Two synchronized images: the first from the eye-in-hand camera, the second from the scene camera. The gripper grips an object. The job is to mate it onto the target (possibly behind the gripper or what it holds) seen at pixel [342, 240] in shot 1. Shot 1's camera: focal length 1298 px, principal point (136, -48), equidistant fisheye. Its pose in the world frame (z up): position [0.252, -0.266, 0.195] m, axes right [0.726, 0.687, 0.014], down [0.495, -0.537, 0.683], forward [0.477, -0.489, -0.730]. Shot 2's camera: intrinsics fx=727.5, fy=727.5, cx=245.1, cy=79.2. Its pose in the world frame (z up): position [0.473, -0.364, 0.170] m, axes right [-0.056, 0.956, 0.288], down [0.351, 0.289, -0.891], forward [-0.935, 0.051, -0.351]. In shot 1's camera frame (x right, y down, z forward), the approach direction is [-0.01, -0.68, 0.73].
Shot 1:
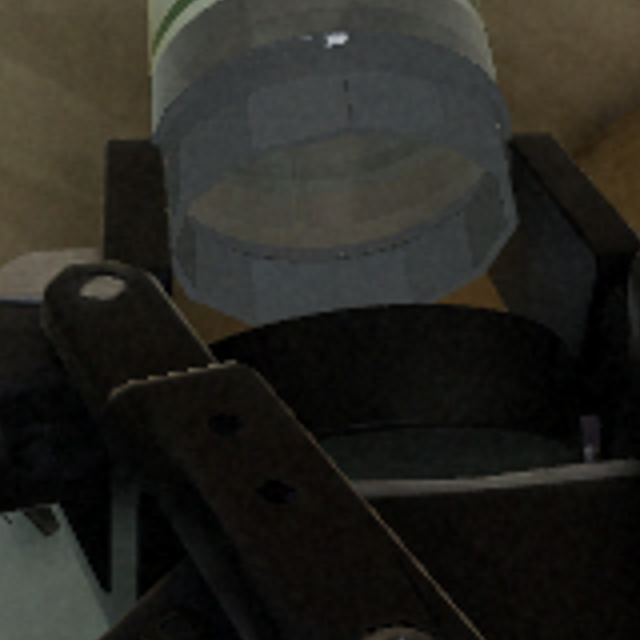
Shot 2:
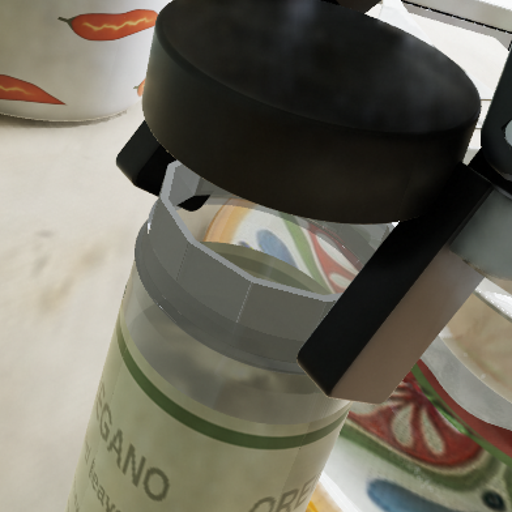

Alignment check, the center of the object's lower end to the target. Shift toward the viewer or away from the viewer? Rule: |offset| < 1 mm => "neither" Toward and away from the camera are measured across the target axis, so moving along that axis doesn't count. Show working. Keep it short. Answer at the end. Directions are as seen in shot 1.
Shot 1: leading end at (361, 394), target at (342, 240)
Shot 2: leading end at (298, 126), target at (284, 212)
Let g be the gap along the axis, d the offset away from shot 1's camera, and s the offset to the right in shot 1
s ≈ -0.2 mm
In shot 1 it looks 18.7 mm out along the axis: 0.83 g + 0.55 d = 18.7
In shot 2 it looks 13.4 mm out along the axis: 0.87 g - 0.44 d - 0.21 s = 13.4
Solving: g = 18.5 mm, d = 6.1 mm
Answer: Toward

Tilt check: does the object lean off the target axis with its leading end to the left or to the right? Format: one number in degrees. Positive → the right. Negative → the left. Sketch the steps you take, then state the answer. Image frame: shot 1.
Leading end at (361, 394)
10 mm back along its center line: (369, 472)
If it were straight, that would be at (370, 470)
The difference has a component of 1.4 px to the left
At about 8.71 px/mm, that's 1.4 / 8.71 = 0.2 mm
Its back end leans asin(0.2 / 10) = 1° that way, so its leading end points to the right
Answer: 1

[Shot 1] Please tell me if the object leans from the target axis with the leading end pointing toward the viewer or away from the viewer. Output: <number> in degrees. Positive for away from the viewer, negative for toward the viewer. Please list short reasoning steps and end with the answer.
If it were straight, the object would be seen about 63° from end-on
It's seen about 69° from end-on
Its back end leans 69 - 63 = 6° away from the viewer, so its leading end points toward the viewer
Answer: -6
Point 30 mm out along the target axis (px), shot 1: (371, 461)
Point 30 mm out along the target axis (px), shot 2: (342, 57)
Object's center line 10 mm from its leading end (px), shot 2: (314, 70)
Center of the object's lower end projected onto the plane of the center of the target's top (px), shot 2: (264, 221)
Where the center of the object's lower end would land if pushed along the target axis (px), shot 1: (344, 266)

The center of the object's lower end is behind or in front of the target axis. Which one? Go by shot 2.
In front

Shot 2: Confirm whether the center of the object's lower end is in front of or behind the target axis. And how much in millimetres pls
5.4 mm in front
